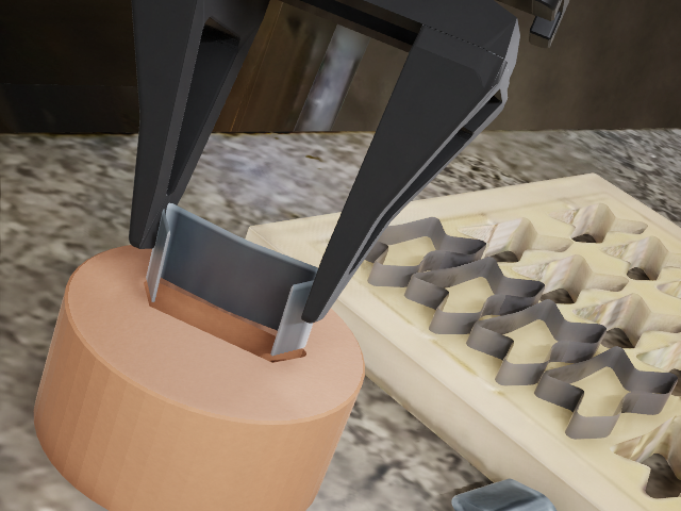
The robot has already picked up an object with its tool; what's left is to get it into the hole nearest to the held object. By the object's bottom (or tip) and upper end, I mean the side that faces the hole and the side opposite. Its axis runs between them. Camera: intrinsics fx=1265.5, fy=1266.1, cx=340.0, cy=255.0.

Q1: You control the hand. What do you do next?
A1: Tilt the object's upper end 3° right and 9° farther from the camera, pivoting on its bottom. Shift the object 1.7 mm farther from the camera. Then slide it straight in.
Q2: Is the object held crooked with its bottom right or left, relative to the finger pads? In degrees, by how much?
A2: 0°
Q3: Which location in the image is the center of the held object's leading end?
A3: (220, 317)
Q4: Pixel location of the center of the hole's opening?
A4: (219, 324)
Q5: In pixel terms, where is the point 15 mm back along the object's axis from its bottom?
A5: (232, 273)
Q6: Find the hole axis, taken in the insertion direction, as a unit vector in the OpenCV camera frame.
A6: [-0.32, 0.84, 0.44]
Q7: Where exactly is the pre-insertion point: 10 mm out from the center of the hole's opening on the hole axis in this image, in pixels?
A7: (230, 292)
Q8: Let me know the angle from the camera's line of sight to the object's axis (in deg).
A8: 51
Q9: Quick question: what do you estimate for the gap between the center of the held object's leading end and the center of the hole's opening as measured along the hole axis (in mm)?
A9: 3.1
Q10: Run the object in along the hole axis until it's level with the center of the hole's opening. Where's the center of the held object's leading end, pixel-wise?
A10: (217, 326)
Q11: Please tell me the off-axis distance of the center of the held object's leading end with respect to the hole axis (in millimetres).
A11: 1.8
